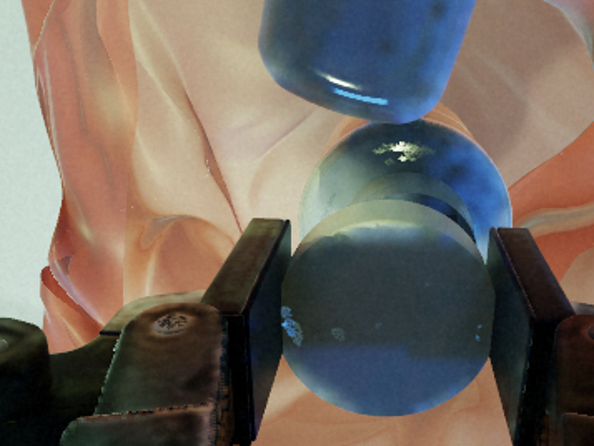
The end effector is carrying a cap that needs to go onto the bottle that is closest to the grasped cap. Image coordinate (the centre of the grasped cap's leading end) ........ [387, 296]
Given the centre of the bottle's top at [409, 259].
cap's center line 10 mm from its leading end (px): [387, 322]
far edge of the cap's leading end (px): [392, 383]
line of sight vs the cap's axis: 27.4 degrees
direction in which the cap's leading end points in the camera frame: [-0.03, -0.35, 0.94]
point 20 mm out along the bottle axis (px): [412, 297]
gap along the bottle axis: 20.3 mm
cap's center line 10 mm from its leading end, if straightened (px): [387, 320]
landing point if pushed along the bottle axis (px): [387, 258]
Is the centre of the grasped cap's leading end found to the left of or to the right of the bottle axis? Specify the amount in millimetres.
left, 4.8 mm
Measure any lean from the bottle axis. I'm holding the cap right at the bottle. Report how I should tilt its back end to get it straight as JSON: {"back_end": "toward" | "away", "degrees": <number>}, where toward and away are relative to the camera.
{"back_end": "toward", "degrees": 2.8}
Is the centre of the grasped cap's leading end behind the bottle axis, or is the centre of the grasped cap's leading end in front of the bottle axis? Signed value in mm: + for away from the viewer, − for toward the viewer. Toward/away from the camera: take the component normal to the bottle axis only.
-0.6
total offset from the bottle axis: 4.8 mm
